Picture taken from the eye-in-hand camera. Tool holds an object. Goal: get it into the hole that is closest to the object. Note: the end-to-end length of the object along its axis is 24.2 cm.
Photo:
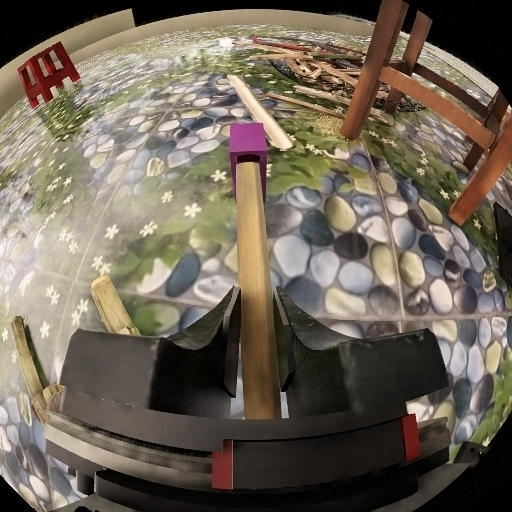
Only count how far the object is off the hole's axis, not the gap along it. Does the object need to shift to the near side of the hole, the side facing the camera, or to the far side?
far
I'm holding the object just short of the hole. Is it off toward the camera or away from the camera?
It's off toward the camera.
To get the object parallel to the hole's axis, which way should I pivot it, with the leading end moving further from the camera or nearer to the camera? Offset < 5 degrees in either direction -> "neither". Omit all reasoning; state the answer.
neither
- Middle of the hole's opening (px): (248, 157)
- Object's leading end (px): (247, 164)
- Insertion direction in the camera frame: [-0.06, -0.89, 0.45]
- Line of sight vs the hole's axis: 39 degrees
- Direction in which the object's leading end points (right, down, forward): [-0.06, -0.89, 0.46]
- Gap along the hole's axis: 1.57 cm
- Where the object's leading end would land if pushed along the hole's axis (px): (247, 155)
